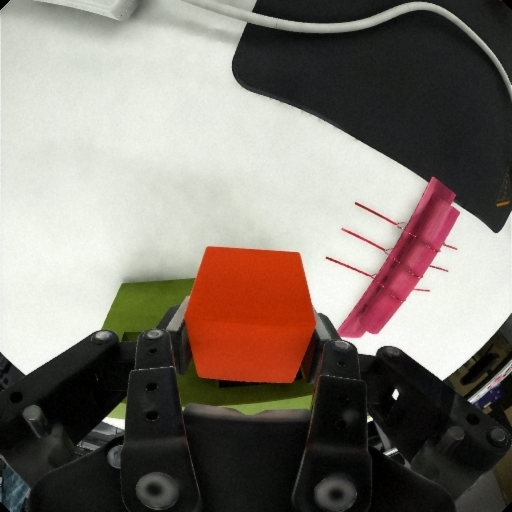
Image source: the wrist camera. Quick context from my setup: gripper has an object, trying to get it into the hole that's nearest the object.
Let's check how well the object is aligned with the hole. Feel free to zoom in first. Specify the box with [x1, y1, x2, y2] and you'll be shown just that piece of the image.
[150, 250, 390, 490]
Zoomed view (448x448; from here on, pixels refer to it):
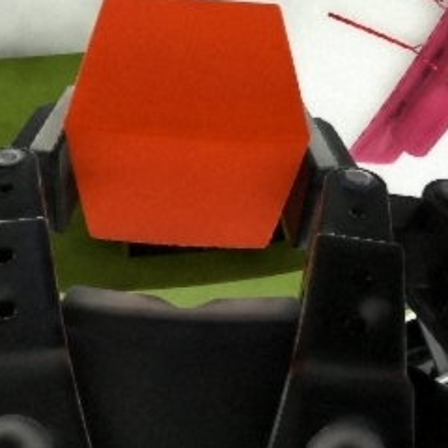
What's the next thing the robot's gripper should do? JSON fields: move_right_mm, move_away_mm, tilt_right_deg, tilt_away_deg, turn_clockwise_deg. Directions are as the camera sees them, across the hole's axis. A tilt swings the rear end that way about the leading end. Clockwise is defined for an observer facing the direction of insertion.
{"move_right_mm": 5.7, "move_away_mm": 2.6, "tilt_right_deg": -6, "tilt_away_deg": 1, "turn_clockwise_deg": -7}
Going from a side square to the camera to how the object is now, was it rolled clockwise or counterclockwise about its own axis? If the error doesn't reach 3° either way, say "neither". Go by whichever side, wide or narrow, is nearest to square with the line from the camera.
neither
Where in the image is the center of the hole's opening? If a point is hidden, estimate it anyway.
(200, 182)
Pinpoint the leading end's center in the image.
(181, 176)
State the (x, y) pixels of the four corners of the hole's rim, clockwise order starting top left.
(122, 131), (261, 117), (296, 238), (121, 258)
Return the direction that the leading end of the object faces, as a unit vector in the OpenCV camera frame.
[-0.07, 0.83, 0.56]
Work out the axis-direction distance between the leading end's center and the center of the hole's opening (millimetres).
7 mm
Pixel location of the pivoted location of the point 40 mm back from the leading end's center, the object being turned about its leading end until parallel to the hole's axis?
(172, 80)
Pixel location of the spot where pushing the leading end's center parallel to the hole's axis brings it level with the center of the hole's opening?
(183, 189)
